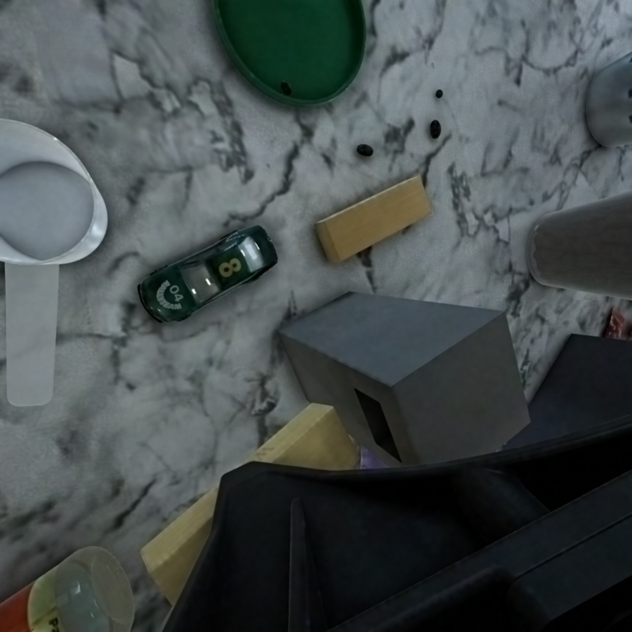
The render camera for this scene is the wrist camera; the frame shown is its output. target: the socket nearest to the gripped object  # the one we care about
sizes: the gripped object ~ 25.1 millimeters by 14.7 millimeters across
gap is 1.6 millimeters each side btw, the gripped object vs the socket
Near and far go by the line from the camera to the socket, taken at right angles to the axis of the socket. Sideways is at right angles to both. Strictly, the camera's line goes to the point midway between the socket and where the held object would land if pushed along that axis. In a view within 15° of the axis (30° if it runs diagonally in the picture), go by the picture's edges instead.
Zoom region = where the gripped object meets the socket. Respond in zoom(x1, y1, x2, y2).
zoom(150, 282, 500, 632)
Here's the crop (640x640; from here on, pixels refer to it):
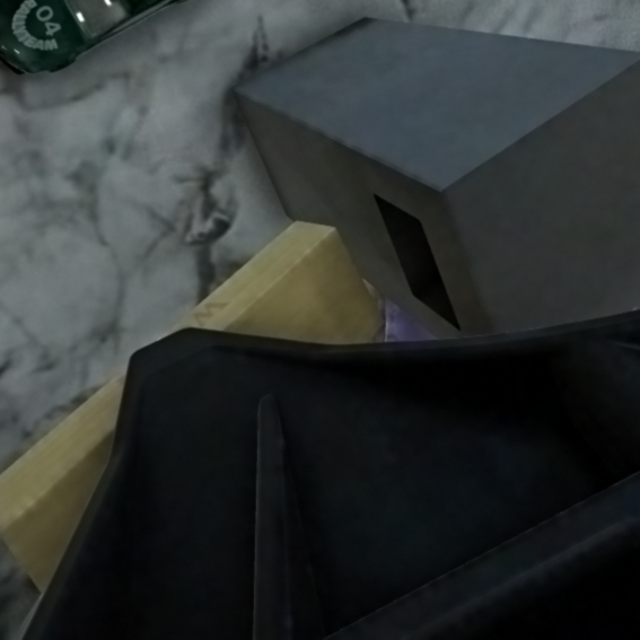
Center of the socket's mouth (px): (416, 260)
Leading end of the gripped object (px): (340, 269)
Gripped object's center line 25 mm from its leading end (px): (256, 350)
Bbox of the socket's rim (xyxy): [372, 192, 461, 332]
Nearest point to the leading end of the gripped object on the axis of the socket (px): (365, 295)
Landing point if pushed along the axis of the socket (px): (388, 237)

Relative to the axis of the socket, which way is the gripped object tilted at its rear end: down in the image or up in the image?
Down

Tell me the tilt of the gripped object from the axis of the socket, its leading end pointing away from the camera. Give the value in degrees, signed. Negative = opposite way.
11

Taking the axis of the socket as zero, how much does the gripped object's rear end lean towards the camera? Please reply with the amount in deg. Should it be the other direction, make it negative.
11

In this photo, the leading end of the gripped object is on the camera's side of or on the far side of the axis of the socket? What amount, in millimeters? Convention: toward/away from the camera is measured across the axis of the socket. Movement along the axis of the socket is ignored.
7 mm to the far side

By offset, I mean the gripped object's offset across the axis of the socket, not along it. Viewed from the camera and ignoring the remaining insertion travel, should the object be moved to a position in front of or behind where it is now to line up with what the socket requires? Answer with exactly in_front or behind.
in_front

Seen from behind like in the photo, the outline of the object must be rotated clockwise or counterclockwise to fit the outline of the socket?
clockwise

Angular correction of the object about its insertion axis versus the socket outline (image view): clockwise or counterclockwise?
clockwise

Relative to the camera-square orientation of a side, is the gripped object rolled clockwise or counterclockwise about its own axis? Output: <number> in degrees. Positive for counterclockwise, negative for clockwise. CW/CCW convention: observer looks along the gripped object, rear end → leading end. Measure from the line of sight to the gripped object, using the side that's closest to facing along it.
-31

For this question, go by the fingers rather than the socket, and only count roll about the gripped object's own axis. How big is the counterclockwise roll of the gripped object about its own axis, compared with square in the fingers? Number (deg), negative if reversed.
8
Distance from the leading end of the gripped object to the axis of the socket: 10 mm
